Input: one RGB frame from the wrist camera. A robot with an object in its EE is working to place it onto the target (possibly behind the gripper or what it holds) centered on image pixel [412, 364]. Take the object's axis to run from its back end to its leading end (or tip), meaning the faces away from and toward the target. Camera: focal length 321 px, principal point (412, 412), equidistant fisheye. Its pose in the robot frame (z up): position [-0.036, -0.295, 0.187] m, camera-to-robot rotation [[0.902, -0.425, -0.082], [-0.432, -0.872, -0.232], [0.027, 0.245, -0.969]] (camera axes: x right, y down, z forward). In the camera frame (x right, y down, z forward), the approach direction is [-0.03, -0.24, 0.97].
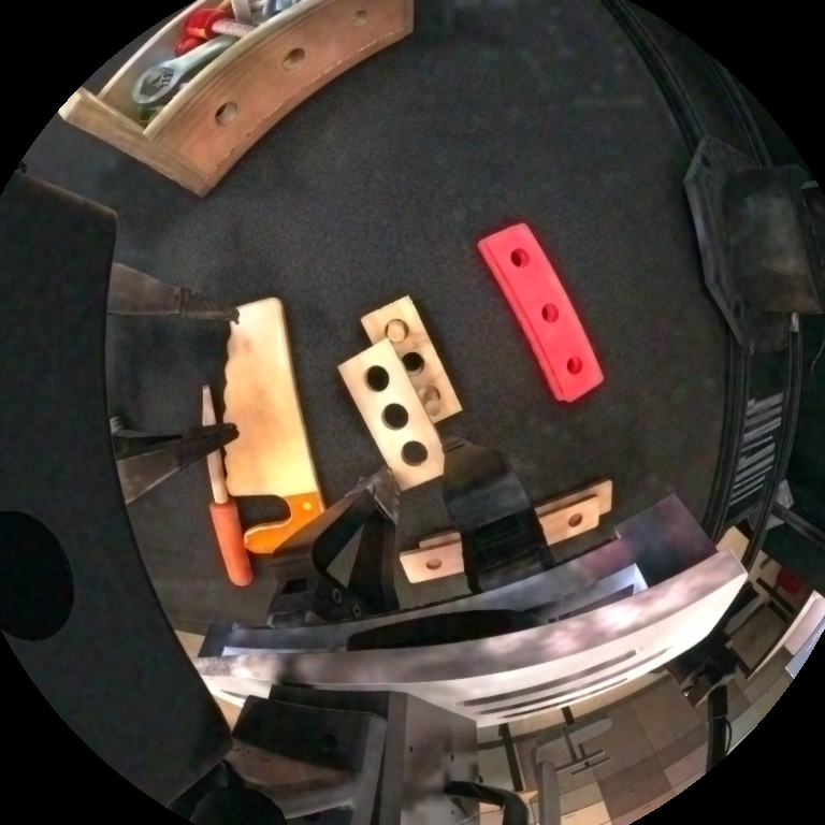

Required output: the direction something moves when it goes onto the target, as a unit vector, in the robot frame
[0.00, 0.00, -1.00]
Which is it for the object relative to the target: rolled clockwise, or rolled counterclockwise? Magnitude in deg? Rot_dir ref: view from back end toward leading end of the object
2° counterclockwise
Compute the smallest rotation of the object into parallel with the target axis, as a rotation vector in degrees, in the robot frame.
[8, 9, 0]
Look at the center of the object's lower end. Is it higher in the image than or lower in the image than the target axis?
lower
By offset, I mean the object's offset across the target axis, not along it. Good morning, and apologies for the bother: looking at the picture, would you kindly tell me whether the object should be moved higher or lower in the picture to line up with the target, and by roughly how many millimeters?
Higher, by 22.4 mm
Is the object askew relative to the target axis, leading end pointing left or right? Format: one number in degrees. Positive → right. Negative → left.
12
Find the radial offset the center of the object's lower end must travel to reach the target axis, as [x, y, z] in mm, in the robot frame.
[16.9, 16.8, 0.0]
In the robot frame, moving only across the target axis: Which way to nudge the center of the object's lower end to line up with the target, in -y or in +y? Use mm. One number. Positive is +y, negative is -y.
16.8
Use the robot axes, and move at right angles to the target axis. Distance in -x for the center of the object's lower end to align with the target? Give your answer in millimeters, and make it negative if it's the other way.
-16.9
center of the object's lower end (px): (397, 415)
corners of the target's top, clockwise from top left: (359, 318), (409, 294), (463, 410), (415, 432)
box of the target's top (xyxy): [359, 294, 463, 432]
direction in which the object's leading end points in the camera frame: [0.18, -0.19, 0.97]
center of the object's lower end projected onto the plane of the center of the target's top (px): (398, 405)
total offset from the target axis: 23.8 mm
